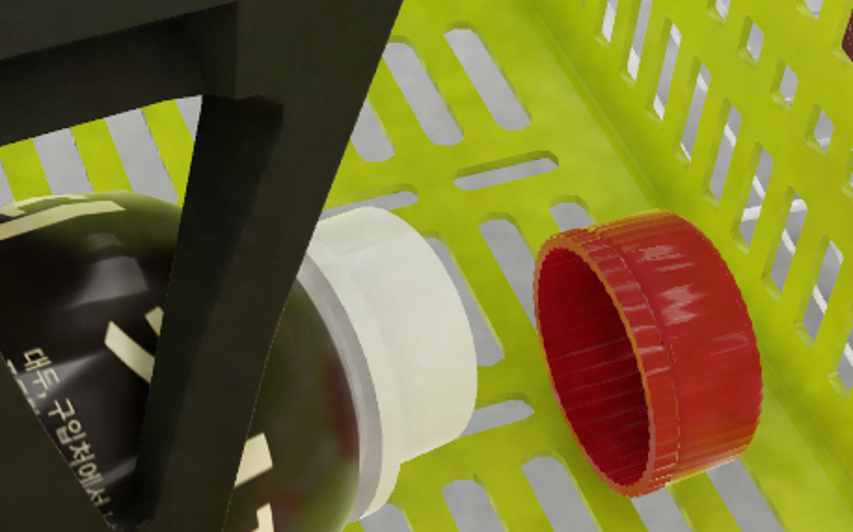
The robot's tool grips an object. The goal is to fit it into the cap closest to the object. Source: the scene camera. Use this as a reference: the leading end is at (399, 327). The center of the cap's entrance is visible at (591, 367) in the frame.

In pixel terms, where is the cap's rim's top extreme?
(553, 246)
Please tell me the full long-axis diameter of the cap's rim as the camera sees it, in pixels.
251 px
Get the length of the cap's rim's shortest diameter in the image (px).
86 px
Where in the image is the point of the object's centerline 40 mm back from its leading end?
(139, 428)
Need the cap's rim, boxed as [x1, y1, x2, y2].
[537, 246, 650, 486]
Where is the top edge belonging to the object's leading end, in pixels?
(353, 209)
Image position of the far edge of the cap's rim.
(551, 376)
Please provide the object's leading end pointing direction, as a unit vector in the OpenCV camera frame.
[0.76, -0.32, 0.57]
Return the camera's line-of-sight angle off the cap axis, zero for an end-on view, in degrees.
70°
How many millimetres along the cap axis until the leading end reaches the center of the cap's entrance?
27 mm
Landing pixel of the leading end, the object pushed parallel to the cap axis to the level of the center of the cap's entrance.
(576, 273)
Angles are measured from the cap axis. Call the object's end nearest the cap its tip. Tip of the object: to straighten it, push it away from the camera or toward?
Toward
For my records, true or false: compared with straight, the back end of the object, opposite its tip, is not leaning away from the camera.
True
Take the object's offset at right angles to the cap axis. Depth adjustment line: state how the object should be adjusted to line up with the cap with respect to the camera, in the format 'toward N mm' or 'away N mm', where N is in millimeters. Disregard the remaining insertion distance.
away 6 mm
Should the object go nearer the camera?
No
